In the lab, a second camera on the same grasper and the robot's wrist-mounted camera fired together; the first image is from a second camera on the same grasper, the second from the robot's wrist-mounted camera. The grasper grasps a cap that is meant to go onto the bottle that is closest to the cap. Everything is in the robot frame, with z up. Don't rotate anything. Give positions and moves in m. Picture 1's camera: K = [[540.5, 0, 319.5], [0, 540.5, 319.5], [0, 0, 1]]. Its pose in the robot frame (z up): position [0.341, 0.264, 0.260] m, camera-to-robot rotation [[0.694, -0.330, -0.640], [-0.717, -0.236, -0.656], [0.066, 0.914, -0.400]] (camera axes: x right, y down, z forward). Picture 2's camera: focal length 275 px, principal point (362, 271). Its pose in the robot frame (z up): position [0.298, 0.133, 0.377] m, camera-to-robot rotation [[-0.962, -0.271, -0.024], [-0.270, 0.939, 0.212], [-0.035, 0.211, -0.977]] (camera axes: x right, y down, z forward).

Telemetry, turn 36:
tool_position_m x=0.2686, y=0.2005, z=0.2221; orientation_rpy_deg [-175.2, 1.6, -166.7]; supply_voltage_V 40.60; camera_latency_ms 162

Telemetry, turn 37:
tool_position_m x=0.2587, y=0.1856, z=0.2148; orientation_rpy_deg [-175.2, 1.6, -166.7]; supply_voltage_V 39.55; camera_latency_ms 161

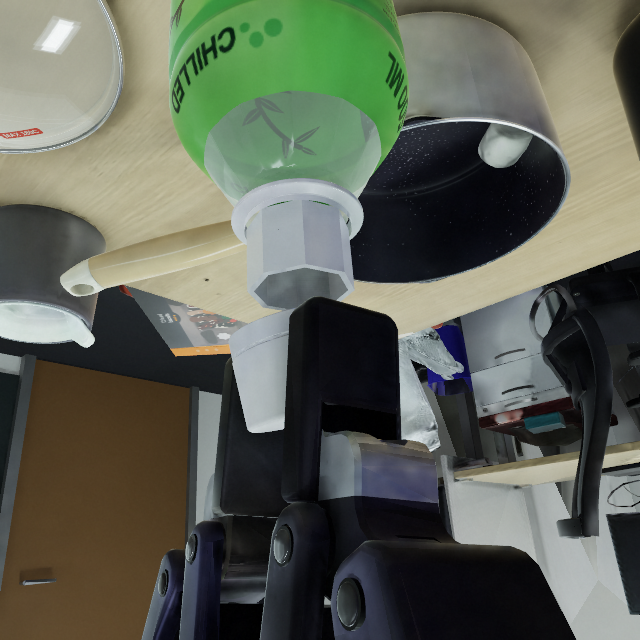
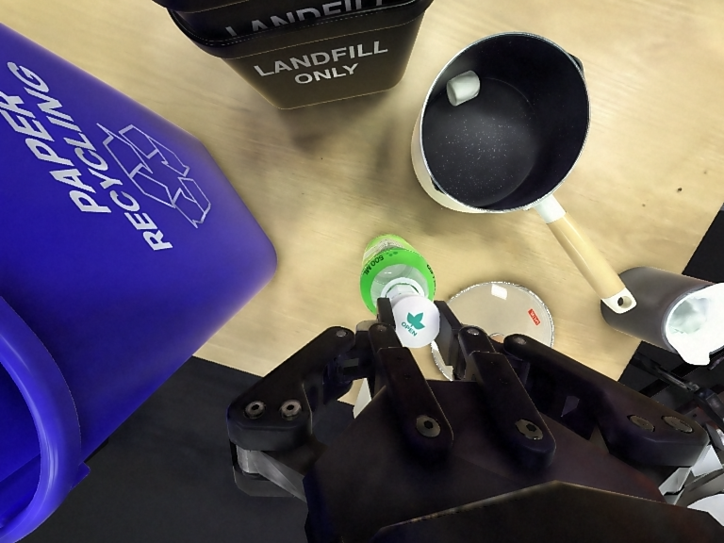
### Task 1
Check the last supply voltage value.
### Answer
39.55 V
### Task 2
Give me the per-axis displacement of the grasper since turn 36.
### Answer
x=-0.0099, y=-0.0149, z=-0.0073
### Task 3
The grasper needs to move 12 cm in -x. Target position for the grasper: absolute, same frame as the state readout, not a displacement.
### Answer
x=0.1387, y=0.1856, z=0.2148
